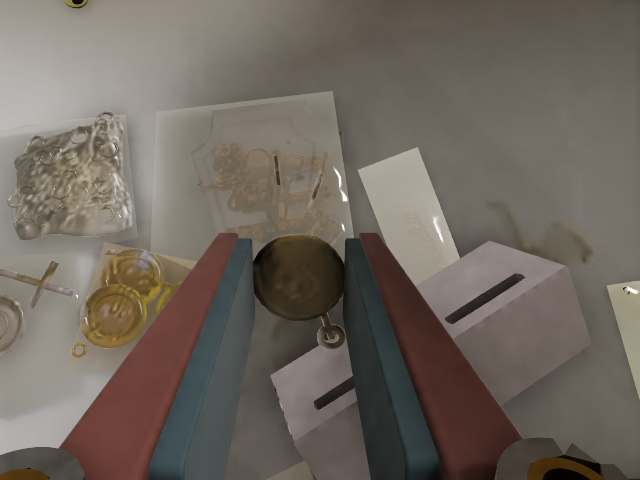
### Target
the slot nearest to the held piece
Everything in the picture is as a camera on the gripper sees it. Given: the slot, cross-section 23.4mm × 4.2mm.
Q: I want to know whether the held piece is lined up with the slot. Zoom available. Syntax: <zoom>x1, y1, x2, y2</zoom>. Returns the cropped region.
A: <zoom>230, 160, 550, 480</zoom>
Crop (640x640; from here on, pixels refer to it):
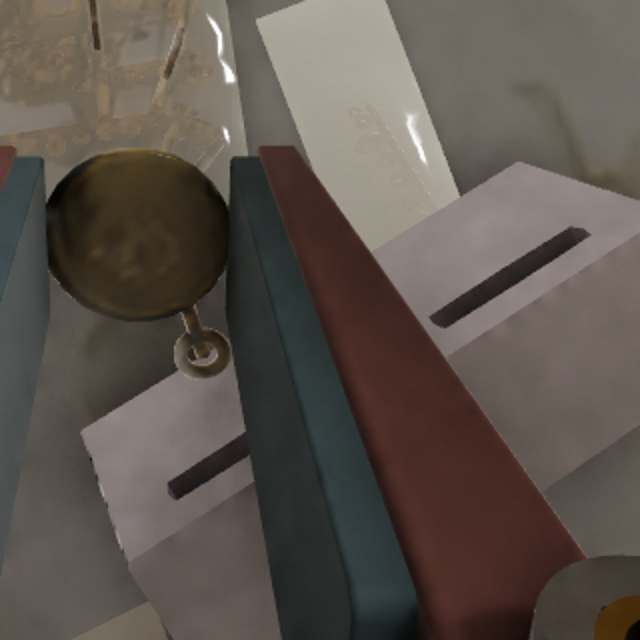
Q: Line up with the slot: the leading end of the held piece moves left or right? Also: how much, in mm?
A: 0.3 mm right
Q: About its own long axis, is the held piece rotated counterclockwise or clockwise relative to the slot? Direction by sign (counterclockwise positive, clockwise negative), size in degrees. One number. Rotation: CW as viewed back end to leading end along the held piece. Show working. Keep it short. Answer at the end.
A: Across its leading end, its midline runs from [193, 383] to [235, 367]
Matched to the slot, that would run from [194, 388] to [233, 363]
So it's rolled about 17° clockwise
So: -17
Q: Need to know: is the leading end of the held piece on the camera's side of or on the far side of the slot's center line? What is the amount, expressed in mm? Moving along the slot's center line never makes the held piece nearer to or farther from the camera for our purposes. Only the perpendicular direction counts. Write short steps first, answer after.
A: Leading end at [214, 375], slot at [252, 440]
Gap along the axis ≈ 8.5 mm
Pushed straight in, it lands at [243, 428]
Its miss has a component of 14.5 px away from the camera
Scale that way ≈ 5.06 px/mm
Offset = 14.5 / 5.06 = 2.9 mm
So: 2.9 mm to the far side
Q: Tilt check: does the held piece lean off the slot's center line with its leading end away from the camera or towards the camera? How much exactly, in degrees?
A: 4 degrees away
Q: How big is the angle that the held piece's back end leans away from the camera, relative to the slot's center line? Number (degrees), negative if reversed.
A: -4
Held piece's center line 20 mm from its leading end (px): [140, 243]
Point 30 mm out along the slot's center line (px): [139, 234]
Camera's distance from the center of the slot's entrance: 11.1 cm
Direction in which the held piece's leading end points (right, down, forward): [0.42, 0.82, 0.38]
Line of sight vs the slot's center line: 54 degrees
